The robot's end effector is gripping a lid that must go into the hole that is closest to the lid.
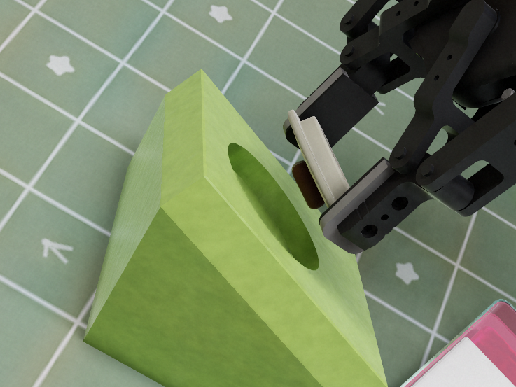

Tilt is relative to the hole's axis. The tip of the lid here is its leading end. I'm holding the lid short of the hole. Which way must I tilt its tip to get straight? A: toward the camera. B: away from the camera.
B
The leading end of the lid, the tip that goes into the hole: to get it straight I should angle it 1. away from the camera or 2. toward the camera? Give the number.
1
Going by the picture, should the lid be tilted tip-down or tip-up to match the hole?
tip-down
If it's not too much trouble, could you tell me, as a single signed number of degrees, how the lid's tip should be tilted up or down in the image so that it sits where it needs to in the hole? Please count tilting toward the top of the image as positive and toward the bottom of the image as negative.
-9°
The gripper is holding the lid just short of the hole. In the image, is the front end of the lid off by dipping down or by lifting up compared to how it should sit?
up
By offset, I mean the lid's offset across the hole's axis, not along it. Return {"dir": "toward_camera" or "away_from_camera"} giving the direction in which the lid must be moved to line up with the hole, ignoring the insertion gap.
{"dir": "away_from_camera"}
